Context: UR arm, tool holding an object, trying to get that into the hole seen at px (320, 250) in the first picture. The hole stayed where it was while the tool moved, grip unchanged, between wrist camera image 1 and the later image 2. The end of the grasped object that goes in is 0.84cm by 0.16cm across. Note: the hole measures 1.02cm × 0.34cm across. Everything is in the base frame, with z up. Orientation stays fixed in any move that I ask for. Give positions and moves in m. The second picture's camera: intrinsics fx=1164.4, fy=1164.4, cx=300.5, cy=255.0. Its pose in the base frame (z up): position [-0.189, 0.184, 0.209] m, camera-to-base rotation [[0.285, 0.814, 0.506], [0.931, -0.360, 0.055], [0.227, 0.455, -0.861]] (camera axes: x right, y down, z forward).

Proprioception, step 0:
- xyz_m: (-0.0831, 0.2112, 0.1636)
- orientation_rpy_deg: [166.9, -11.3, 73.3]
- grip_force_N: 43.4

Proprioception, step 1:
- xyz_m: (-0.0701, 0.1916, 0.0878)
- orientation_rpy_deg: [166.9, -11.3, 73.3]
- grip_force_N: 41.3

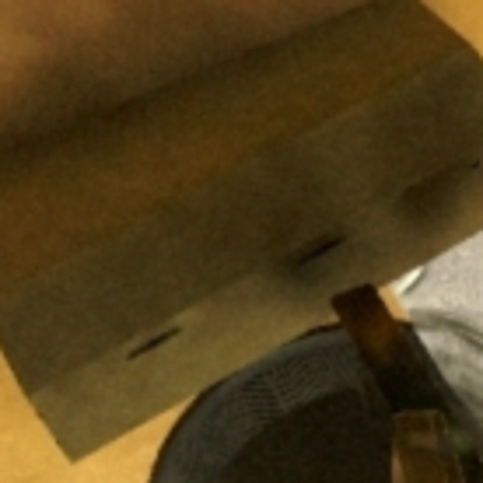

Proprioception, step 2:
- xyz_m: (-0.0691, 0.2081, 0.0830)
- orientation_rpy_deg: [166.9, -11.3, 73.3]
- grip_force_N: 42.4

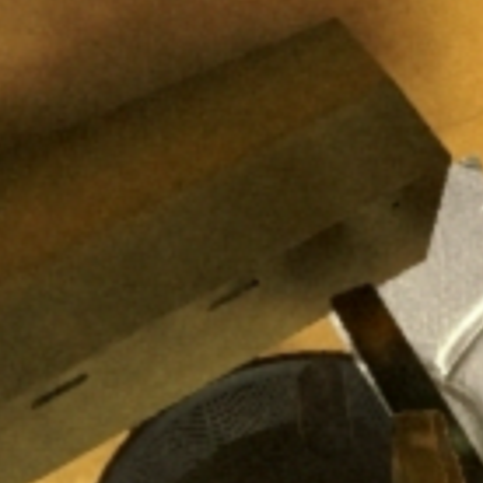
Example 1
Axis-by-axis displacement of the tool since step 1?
(0.0010, 0.0165, -0.0048)
